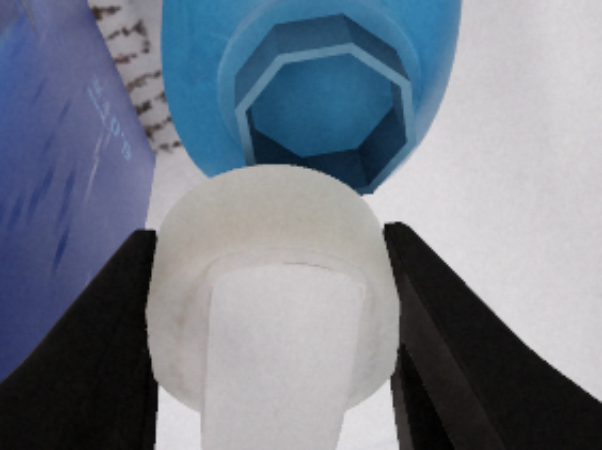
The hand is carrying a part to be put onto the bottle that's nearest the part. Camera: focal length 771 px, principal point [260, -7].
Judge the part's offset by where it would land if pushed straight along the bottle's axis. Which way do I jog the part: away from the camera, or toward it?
toward
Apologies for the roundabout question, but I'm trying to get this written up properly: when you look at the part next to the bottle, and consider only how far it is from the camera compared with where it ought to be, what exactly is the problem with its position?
It's too far from the camera
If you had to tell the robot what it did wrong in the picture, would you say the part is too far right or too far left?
I'd say it's too far left.
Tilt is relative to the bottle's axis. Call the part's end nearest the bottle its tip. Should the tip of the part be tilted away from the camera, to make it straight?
Yes
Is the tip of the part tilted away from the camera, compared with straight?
No
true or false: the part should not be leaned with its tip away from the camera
false
